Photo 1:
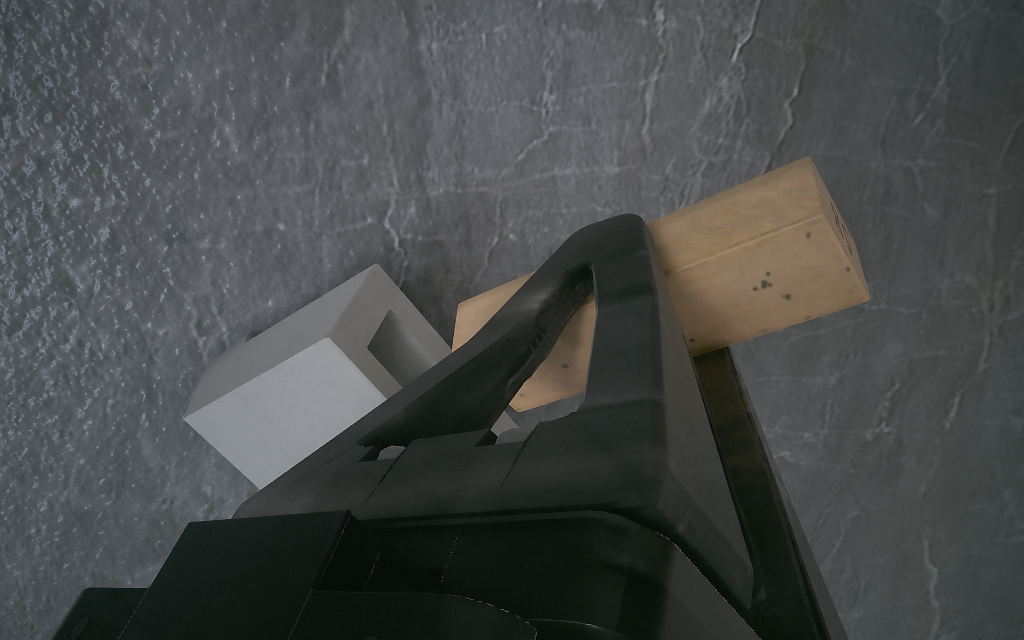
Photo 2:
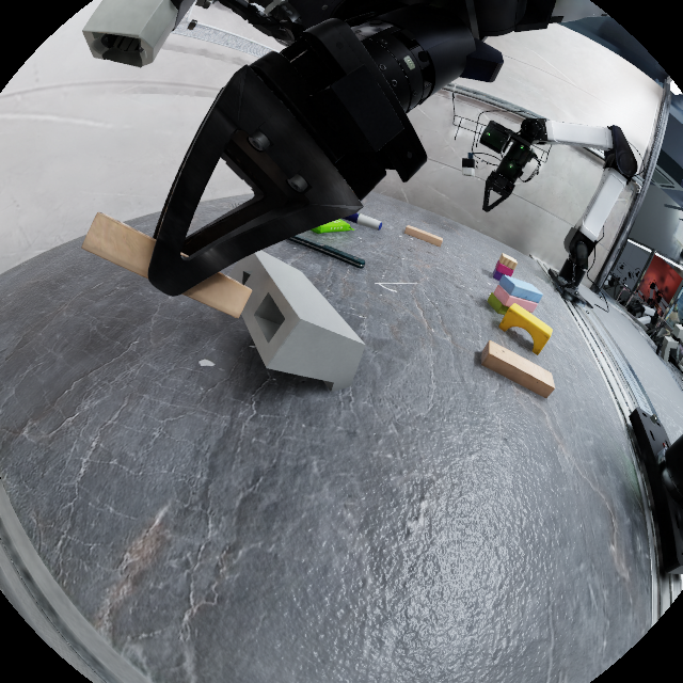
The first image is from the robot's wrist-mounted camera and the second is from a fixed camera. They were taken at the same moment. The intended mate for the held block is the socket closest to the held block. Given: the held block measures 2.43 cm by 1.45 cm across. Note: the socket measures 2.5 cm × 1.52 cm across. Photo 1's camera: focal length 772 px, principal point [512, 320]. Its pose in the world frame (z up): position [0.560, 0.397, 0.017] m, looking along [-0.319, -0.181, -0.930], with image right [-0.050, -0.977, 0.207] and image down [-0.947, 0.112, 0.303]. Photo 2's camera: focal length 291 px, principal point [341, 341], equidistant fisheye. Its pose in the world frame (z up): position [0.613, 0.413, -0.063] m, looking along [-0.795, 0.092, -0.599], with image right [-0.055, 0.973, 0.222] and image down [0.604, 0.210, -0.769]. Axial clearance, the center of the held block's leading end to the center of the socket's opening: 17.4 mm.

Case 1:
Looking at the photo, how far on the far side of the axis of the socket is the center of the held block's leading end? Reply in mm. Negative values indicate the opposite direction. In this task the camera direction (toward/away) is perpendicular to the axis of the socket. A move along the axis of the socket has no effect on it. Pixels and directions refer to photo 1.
1.9
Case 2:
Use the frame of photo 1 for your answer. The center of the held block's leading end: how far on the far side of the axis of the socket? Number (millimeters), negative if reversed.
1.9
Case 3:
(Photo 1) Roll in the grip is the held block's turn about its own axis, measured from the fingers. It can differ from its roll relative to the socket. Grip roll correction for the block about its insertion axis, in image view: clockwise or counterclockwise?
clockwise
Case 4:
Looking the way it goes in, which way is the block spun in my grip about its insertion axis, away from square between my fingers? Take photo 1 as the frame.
Counterclockwise
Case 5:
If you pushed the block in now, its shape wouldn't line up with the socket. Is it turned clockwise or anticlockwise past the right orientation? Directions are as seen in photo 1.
It's turned anticlockwise past it.
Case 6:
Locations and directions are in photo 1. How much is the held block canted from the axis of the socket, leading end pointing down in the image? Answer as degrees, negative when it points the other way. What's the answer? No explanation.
-4
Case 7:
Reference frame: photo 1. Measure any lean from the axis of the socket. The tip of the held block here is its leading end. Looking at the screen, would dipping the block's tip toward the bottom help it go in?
Yes
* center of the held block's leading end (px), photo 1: [488, 359]
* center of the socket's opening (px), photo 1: [414, 367]
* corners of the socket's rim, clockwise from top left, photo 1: [389, 308], [456, 384], [439, 427], [366, 348]
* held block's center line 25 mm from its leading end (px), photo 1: [587, 322]
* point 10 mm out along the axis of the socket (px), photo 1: [447, 351]
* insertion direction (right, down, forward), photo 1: [-0.79, 0.39, 0.48]
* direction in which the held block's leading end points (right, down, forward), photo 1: [-0.81, 0.32, 0.49]
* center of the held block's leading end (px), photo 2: [237, 298]
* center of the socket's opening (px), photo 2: [268, 316]
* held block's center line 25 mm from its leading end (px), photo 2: [192, 276]
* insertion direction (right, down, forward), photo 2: [0.62, 0.23, 0.74]
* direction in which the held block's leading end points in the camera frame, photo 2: [0.62, 0.31, 0.72]
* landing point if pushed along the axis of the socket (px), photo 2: [265, 309]
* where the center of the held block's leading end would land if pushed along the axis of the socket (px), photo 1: [429, 387]
